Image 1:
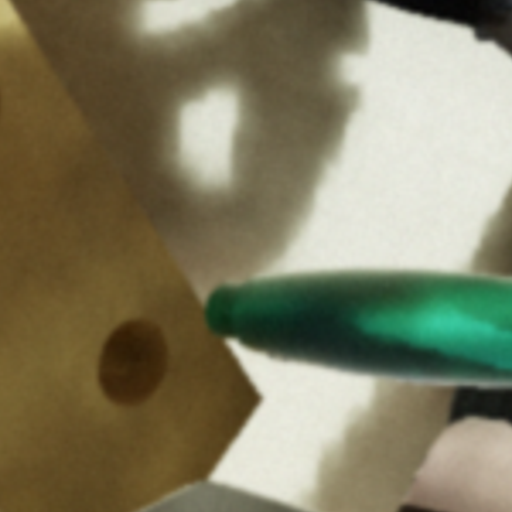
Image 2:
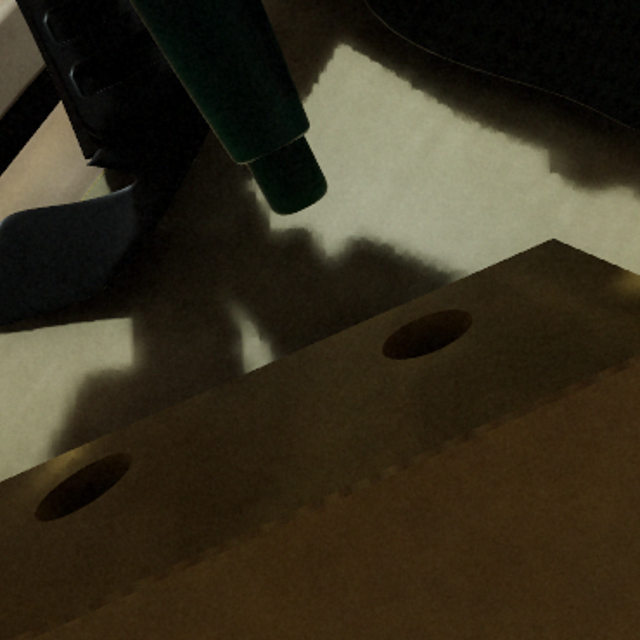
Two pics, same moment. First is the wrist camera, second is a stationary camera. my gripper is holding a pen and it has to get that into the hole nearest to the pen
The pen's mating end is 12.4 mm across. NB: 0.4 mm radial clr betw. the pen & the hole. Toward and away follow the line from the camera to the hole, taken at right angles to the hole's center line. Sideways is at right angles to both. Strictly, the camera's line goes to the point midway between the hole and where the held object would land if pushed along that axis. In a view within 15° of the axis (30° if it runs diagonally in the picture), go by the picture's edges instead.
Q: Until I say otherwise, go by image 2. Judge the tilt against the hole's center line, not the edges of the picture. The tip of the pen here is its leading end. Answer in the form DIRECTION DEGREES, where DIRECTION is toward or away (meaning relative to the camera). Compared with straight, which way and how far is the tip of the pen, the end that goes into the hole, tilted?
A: away 1.9
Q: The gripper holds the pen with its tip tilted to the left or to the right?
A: The tip is tilted to the right.
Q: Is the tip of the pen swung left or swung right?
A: It's swung right.
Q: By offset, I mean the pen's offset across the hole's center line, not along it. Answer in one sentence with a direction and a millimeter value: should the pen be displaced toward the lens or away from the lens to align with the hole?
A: It should be displaced 4.6 mm toward the lens.
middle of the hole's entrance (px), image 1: [134, 362]
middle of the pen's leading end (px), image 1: [221, 309]
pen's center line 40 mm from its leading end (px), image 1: [435, 325]
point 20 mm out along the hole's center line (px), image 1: [221, 374]
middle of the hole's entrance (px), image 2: [426, 333]
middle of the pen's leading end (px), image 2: [304, 205]
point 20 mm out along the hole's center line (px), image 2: [370, 194]
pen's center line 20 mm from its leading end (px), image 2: [220, 42]
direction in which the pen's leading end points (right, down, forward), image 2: [0.39, 0.80, 0.46]
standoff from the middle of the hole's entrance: 21.3 mm
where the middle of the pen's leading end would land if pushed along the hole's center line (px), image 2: [368, 345]
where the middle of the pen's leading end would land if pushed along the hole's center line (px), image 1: [129, 301]
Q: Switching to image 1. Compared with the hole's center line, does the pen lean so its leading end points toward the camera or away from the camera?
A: away
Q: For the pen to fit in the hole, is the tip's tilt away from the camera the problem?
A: Yes
